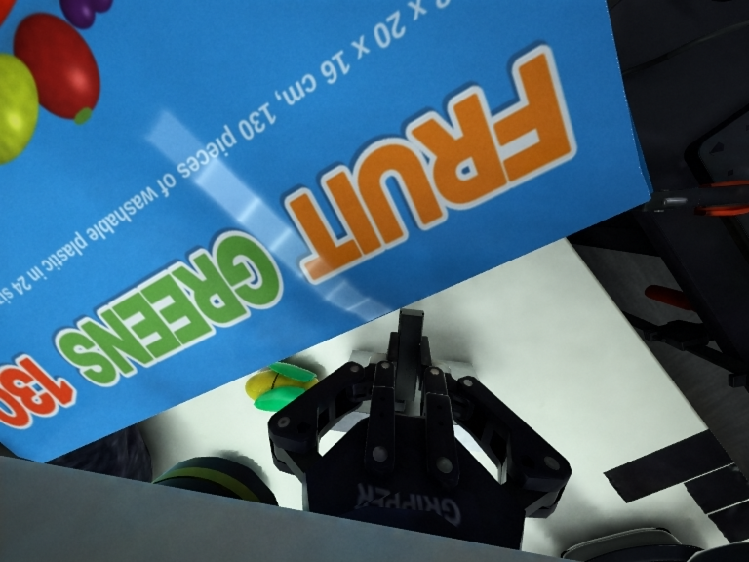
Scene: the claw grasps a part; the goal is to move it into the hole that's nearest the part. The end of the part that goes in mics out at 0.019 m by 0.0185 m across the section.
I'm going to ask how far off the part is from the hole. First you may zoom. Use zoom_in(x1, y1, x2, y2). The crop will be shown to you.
zoom_in(340, 300, 480, 440)
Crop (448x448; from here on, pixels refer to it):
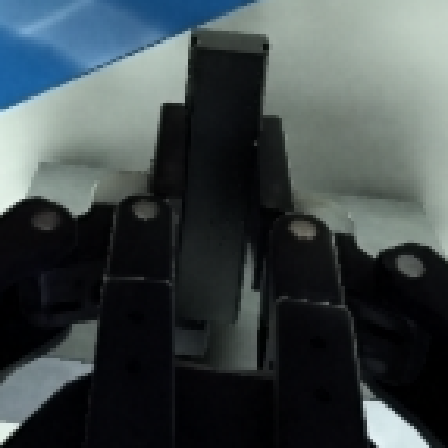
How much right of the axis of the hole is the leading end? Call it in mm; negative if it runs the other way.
8
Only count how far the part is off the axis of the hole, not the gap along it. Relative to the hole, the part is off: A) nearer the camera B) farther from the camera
B
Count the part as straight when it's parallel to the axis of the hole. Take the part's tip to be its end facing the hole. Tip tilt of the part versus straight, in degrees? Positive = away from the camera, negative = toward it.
-3°
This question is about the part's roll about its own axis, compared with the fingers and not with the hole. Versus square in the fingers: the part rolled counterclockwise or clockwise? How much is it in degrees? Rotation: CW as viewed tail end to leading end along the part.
clockwise, 1°
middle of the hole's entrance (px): (165,320)
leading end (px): (202,299)
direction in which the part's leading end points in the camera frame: [-0.07, 0.98, 0.19]
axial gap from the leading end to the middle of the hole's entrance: 6 mm
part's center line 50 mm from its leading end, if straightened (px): (220,117)
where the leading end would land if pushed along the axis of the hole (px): (200,319)
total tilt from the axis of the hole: 3°
